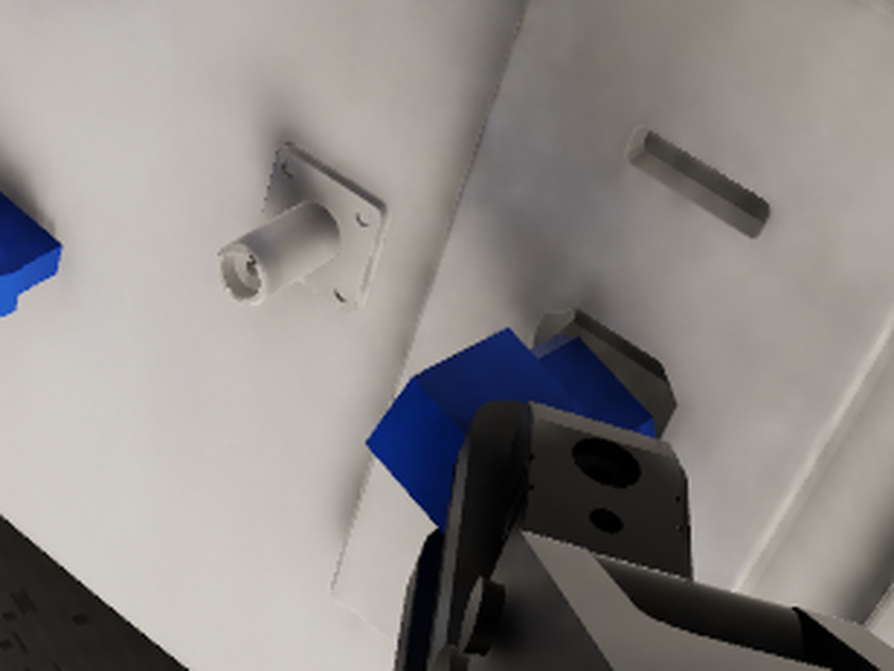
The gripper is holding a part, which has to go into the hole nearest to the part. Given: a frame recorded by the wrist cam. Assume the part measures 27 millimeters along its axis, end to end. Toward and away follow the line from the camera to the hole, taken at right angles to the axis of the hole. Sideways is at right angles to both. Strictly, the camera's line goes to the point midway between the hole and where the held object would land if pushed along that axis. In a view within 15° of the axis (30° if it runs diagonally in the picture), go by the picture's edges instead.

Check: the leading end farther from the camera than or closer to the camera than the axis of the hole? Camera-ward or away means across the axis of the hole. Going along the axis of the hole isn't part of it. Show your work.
Leading end at (598, 397), hole at (604, 370)
Gap along the axis ≈ 1.5 mm
Pushed straight in, it lands at (604, 391)
Its miss has a component of 14.1 px farther from the camera
Scale that way ≈ 6.75 px/mm
Offset = 14.1 / 6.75 = 2.1 mm
=> Farther

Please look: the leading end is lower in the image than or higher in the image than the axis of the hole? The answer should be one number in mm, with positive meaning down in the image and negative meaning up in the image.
1.8
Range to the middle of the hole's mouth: 17.3 cm
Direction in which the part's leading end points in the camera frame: [0.55, -0.34, 0.77]
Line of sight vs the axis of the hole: 39 degrees
